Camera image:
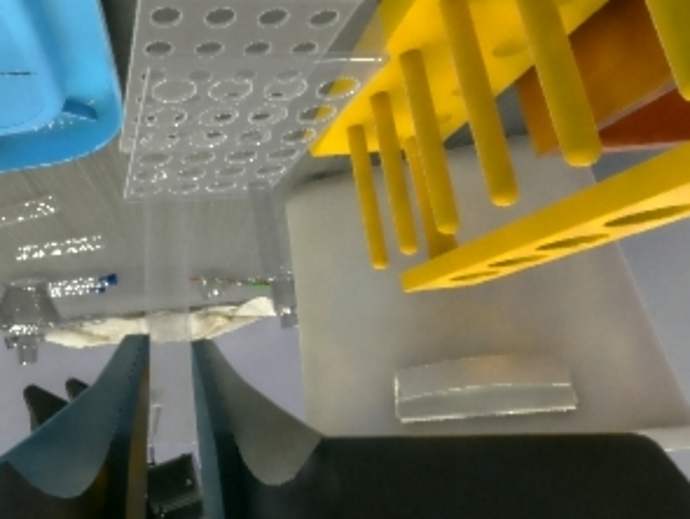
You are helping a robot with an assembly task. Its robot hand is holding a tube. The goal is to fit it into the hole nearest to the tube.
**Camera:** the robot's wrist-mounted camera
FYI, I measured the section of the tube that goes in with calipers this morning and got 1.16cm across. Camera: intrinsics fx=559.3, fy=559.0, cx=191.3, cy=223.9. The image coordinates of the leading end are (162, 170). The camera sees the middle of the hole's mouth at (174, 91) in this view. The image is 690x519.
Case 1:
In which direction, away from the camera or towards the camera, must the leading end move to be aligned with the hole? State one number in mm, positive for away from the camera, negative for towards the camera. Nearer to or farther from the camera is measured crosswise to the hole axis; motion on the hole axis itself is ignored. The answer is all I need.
-0.3
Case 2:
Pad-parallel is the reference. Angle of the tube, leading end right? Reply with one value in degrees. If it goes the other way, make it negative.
0
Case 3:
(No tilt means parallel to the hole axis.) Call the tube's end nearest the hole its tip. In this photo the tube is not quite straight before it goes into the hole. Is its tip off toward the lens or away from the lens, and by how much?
Away from the lens, 10°
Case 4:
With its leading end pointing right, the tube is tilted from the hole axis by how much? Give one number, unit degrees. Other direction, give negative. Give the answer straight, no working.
3
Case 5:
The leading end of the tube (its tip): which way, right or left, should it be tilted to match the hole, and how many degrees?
Left, 3°
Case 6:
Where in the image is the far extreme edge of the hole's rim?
(175, 101)
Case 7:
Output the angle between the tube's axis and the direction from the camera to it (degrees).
59
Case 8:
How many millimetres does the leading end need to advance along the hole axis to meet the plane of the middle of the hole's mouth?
25.9 mm
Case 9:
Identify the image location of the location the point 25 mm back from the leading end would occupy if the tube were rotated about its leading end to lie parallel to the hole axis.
(171, 249)
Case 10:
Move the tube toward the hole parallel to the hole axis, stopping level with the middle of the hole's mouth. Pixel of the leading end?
(154, 94)
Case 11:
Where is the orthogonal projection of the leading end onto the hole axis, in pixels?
(183, 167)
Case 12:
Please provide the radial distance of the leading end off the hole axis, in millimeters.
6.2
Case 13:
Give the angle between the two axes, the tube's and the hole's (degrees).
11
